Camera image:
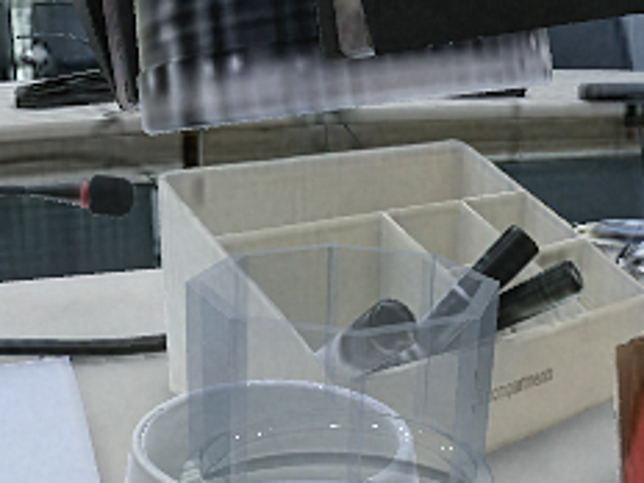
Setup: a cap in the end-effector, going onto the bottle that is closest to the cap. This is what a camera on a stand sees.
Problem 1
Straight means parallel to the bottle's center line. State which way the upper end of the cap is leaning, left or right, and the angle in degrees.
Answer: Left, 8 degrees
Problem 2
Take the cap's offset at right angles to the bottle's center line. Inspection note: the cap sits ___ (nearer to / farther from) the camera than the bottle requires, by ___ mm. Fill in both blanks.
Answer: Nearer to, 2.1 mm
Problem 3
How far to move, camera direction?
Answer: 2.1 mm away from the camera.
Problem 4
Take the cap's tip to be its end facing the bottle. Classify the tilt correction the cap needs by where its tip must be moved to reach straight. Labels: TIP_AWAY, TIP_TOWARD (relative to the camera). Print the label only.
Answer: TIP_AWAY
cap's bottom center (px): x=348, y=108
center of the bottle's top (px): x=345, y=281
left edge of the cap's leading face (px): x=148, y=135
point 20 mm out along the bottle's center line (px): x=349, y=38
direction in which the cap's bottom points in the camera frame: [0.13, 0.98, 0.13]
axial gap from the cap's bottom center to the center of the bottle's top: 14.7 mm
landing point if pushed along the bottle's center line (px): x=345, y=288
